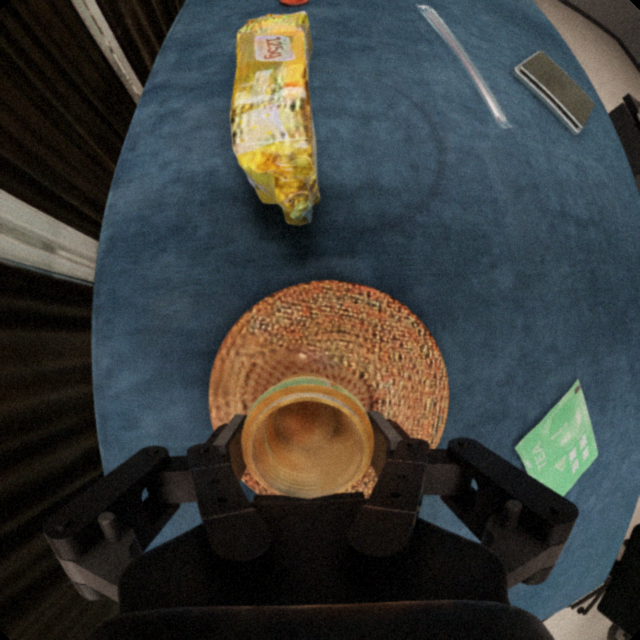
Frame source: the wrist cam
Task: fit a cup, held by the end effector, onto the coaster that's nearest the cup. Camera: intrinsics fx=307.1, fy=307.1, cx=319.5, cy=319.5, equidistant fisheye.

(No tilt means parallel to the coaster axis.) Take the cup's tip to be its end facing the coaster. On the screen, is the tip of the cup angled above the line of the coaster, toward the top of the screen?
Yes
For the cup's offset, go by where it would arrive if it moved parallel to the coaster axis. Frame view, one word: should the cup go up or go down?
up
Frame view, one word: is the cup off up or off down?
down
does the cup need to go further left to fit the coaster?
no
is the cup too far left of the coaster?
yes
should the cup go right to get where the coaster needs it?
yes
